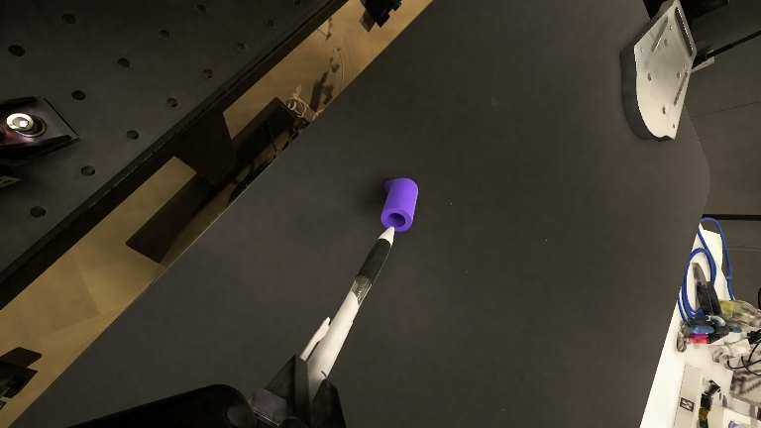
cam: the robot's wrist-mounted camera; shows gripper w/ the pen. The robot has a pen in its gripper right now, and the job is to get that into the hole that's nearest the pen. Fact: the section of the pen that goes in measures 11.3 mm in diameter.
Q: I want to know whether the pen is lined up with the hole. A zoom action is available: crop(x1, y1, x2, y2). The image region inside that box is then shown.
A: crop(320, 180, 420, 280)
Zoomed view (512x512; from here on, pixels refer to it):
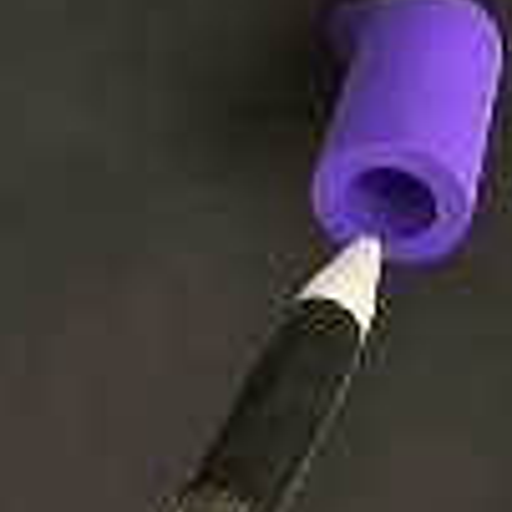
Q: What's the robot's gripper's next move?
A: Swing the pen's rear end 8.2° right and 4.2° away from the camera, pivoting on its leading end. Shift the pen 0.13 cm right and 0.22 cm toward the camera. Then guide it straight in.
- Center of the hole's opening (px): (389, 204)
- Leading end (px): (368, 246)
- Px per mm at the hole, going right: 6.9
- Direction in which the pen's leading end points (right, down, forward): [0.34, -0.53, 0.77]
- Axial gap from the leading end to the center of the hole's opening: 0.73 cm
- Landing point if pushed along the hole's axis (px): (378, 212)
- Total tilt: 9.2°
